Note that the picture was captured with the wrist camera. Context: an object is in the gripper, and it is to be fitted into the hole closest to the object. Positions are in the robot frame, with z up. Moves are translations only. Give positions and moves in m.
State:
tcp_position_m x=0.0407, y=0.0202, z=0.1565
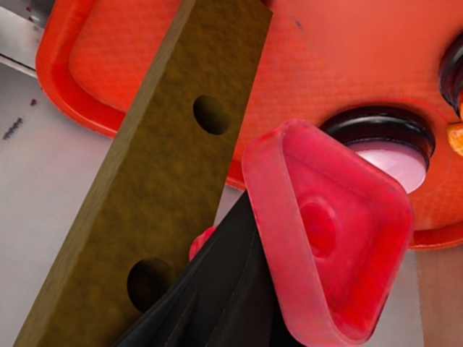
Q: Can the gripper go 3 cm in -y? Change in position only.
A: x=0.0000, y=-0.0300, z=0.0000
